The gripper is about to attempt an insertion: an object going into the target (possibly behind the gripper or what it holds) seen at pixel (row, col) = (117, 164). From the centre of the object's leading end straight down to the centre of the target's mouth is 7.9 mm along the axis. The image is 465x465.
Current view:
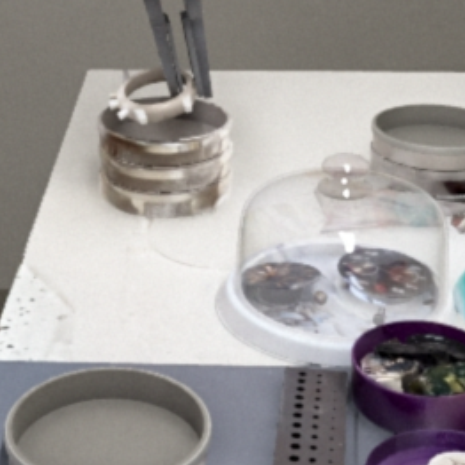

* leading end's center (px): (158, 101)
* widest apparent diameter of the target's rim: 126 px
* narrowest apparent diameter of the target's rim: 43 px
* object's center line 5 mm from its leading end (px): (156, 93)
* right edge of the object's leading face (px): (196, 96)
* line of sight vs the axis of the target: 70 degrees
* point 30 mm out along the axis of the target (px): (163, 61)
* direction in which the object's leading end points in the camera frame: [0.17, 0.84, 0.52]
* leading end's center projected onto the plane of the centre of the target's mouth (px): (158, 116)

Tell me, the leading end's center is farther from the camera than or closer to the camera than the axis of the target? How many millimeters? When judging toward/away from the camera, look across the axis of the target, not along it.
Hard to tell from this view: somewhere between 4.0 mm closer and 8.0 mm farther. I'd look again from closer, or from another side.

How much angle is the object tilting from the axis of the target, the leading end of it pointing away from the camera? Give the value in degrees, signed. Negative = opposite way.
13

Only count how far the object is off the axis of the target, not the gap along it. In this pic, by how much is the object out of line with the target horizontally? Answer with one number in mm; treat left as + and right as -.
+2.9 mm

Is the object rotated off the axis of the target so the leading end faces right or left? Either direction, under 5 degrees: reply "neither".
right

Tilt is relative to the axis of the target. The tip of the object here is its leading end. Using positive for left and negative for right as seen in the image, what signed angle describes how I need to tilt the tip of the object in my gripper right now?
9°
